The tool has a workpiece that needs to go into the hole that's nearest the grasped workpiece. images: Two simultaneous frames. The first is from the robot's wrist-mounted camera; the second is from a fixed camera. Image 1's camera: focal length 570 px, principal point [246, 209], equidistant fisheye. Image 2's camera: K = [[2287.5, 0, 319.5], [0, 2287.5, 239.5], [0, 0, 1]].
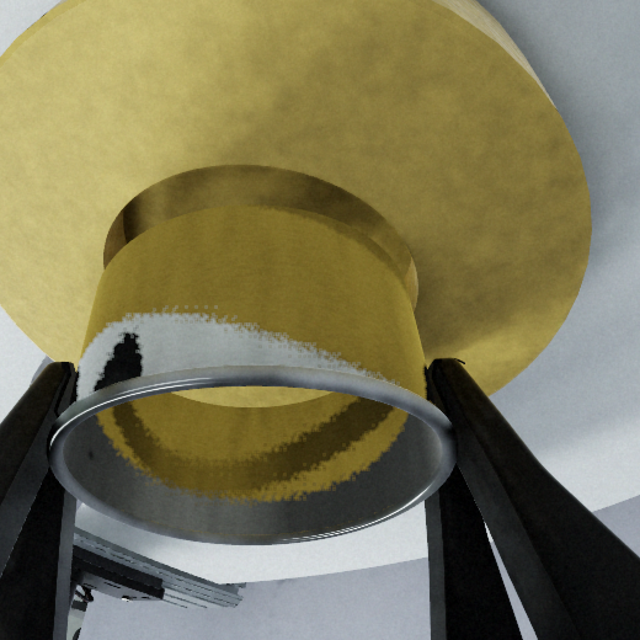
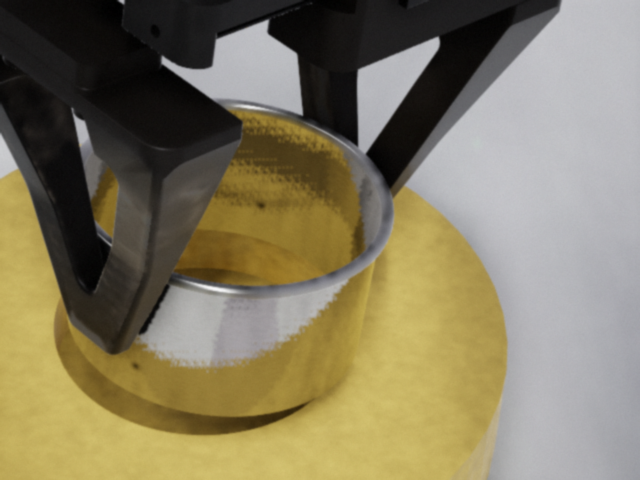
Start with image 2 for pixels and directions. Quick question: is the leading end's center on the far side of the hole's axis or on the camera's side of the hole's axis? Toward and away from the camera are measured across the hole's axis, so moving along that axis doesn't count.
Camera's side
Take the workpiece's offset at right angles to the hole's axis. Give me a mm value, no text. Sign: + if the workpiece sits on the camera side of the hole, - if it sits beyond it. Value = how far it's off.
3
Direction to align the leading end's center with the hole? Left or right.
Left
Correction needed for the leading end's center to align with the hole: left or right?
Left
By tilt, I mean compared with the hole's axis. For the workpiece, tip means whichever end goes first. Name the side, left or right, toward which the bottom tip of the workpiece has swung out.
left
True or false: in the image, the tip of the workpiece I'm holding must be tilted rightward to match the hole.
True
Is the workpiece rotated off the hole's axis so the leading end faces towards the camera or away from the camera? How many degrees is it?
Towards, 6.0 degrees
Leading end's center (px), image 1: [252, 327]
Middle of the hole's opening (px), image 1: [256, 296]
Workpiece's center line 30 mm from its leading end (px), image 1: [252, 458]
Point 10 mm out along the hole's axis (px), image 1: [249, 333]
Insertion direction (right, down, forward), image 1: [0.14, -0.63, 0.76]
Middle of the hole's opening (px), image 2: [202, 324]
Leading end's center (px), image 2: [214, 317]
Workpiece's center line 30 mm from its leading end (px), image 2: [229, 210]
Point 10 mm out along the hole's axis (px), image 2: [202, 293]
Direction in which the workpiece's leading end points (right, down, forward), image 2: [-0.14, 0.79, 0.60]
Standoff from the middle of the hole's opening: 5 mm
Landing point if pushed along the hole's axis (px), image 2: [213, 334]
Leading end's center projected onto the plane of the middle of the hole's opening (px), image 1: [255, 308]
